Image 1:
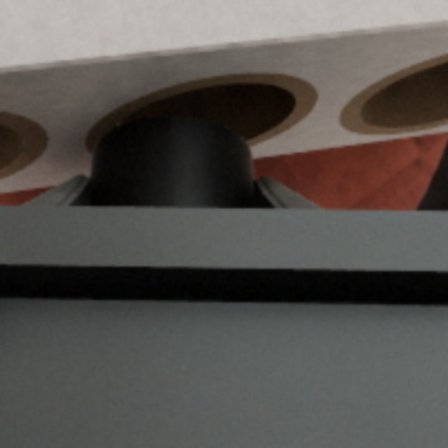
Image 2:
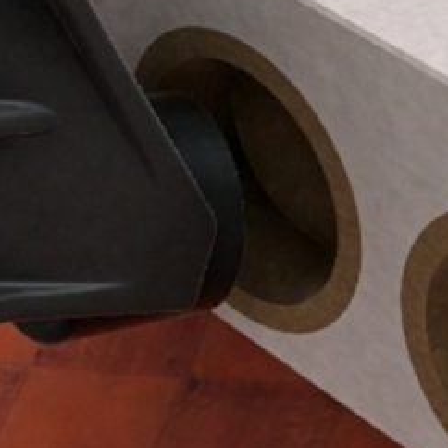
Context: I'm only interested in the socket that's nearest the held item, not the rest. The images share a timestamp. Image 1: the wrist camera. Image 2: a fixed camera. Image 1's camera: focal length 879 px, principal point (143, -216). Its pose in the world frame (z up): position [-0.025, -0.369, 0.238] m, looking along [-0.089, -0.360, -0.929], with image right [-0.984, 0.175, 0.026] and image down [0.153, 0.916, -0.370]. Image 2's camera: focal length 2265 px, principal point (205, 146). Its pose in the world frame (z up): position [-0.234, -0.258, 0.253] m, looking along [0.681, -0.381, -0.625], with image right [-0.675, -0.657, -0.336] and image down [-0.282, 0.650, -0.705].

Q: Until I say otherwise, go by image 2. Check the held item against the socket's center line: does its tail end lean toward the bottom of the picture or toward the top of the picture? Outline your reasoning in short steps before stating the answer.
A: Leading end at (186, 201)
10 mm back along its center line: (119, 213)
If it were straight, that would be at (128, 233)
The difference has a component of 22.2 px toward the top of the picture
At about 7.9 px/mm, that's 22.2 / 7.9 = 2.8 mm
Its tail end leans asin(2.8 / 10) = 16° that way, so its leading end points toward the bottom of the picture
=> Up

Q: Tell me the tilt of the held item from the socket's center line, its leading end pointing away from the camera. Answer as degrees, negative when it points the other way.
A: -1

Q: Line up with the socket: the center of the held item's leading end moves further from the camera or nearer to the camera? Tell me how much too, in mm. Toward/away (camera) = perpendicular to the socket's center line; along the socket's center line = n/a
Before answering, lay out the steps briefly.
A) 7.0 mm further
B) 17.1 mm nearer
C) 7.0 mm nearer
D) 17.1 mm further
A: Image 2: leading end at (186, 201), socket at (240, 182)
Image 1: leading end at (172, 158), socket at (202, 123)
Let g be the gap along the axis, d the offset away from image 2's camera, and s the offset downward in image 2
s ≈ -1.3 mm
In image 2 it looks 7.3 mm out along the axis: 0.83 g + 0.56 d = 7.3
In image 1 it looks -6.7 mm across the axis (right is positive): -0.86 d + 0.51 s = -6.7
Solving: g = 4.1 mm, d = 7.0 mm
=> C

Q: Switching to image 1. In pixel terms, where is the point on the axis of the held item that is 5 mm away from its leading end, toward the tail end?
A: (172, 185)

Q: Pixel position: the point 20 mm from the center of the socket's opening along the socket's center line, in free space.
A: (228, 243)

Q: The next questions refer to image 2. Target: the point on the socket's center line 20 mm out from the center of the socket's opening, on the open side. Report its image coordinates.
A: (123, 248)

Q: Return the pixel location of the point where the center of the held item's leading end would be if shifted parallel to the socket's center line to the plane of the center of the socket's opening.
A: (209, 188)

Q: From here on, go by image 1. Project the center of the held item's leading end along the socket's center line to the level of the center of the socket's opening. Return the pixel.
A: (167, 136)

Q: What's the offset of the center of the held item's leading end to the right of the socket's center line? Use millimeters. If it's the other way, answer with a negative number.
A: -6.6

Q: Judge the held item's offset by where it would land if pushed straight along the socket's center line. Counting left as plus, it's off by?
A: 6.6 mm
